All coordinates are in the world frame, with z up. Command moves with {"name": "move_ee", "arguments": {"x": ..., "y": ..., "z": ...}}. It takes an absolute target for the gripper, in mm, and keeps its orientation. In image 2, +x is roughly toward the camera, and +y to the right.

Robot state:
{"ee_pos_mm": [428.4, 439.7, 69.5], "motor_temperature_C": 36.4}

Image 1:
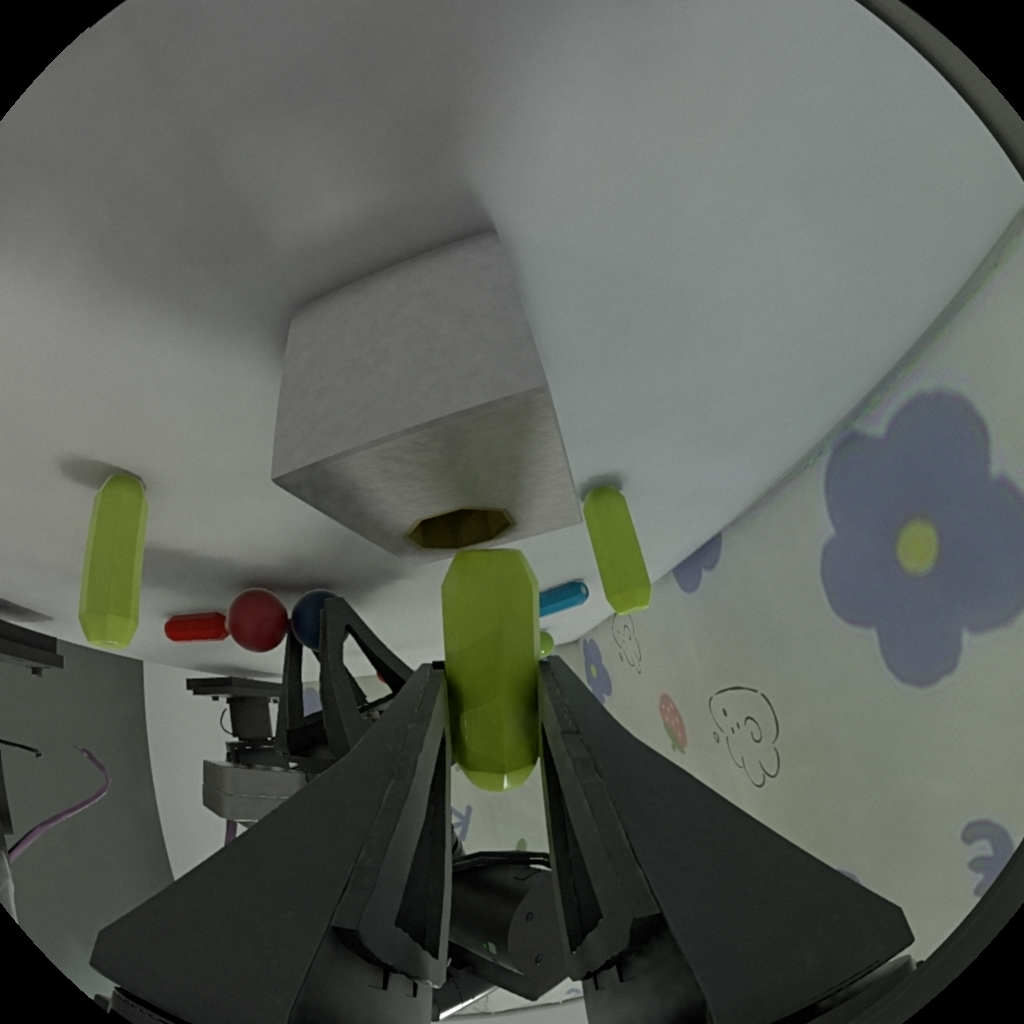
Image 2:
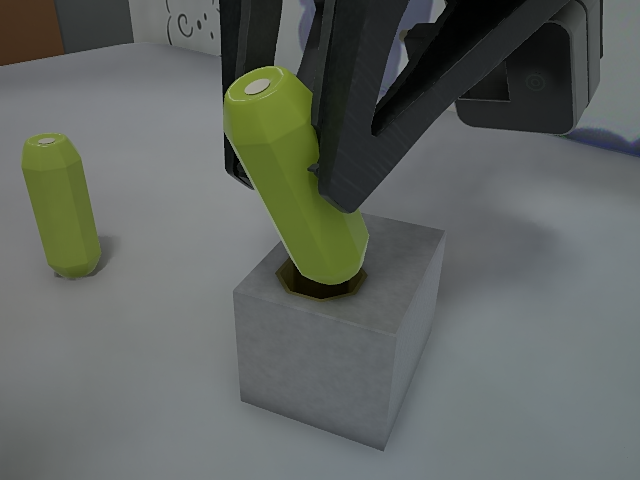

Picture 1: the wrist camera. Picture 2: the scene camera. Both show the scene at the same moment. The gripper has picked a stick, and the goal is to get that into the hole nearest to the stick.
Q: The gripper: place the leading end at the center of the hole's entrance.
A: {"name": "move_ee", "arguments": {"x": 425.5, "y": 435.3, "z": 64.4}}

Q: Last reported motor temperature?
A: 36.4 C

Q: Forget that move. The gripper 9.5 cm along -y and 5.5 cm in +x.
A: {"name": "move_ee", "arguments": {"x": 483.4, "y": 344.7, "z": 69.5}}
